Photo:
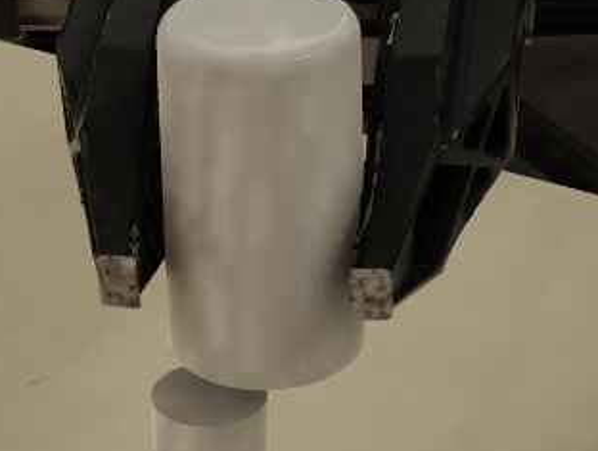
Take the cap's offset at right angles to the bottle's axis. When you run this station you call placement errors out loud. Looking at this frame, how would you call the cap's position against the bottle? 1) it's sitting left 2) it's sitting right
2
